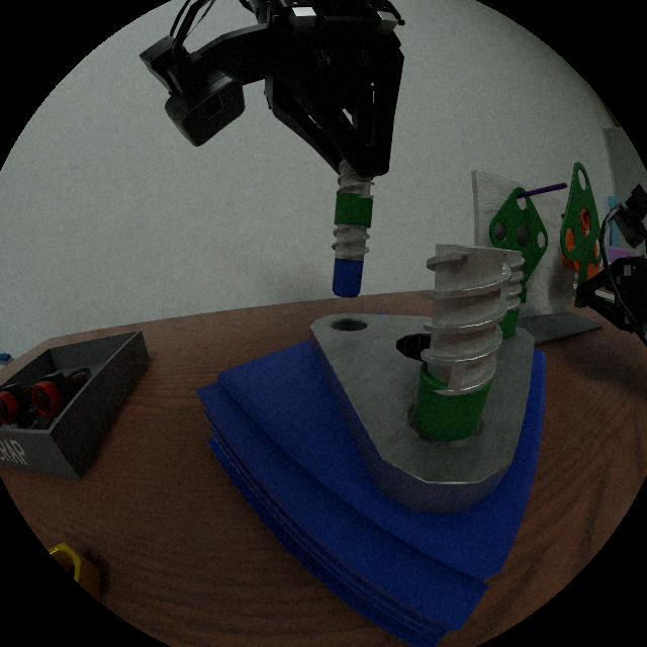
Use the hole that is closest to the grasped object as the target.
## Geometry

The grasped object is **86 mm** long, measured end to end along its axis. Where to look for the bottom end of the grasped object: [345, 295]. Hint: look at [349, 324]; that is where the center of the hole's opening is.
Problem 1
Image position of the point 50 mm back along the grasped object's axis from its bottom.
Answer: [354, 206]
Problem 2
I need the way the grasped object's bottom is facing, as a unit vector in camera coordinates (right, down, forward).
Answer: [-0.08, 0.95, 0.29]
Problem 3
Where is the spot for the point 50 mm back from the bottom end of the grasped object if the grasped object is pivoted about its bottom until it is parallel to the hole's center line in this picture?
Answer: [341, 205]
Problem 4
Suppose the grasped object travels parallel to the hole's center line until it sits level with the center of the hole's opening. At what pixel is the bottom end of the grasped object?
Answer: [346, 326]
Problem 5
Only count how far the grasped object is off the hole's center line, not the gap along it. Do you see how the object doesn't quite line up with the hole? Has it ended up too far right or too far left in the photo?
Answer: It's ended up too far left.
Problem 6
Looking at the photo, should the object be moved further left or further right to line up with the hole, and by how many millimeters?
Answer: Further right, 2.0 mm
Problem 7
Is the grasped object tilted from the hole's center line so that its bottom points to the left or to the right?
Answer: Left
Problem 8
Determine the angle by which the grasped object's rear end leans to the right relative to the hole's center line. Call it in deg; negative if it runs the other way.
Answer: 8
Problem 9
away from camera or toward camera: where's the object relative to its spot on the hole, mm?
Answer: toward camera, 3.3 mm
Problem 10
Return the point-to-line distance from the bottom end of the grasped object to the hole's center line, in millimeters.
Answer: 3.8 mm
